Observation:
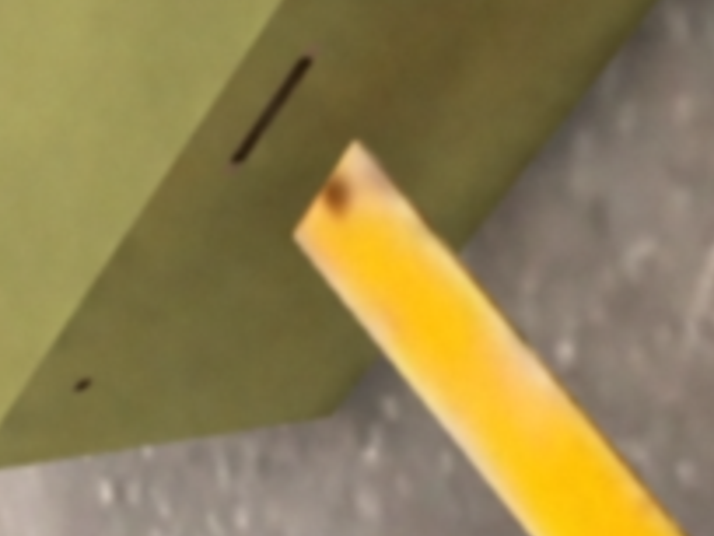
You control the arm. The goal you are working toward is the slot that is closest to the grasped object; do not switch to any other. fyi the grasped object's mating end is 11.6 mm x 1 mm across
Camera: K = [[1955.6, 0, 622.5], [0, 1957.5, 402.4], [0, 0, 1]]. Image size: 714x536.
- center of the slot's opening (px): (271, 111)
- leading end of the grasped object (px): (325, 186)
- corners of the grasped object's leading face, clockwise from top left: (353, 138), (361, 137), (298, 233), (289, 235)
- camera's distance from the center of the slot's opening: 17.1 cm
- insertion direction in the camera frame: [-0.59, -0.74, 0.30]
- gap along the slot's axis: 8.2 mm
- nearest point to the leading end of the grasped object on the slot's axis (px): (324, 179)
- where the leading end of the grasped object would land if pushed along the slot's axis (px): (272, 118)
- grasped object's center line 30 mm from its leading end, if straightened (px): (532, 455)

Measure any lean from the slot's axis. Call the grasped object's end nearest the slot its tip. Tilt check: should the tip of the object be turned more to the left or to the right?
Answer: right

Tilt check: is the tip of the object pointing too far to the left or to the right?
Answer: left

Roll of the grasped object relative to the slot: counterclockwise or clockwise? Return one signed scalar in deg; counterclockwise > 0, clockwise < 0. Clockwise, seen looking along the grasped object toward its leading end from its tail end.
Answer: 3

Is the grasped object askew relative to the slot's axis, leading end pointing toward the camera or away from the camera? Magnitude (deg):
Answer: toward, 1 deg
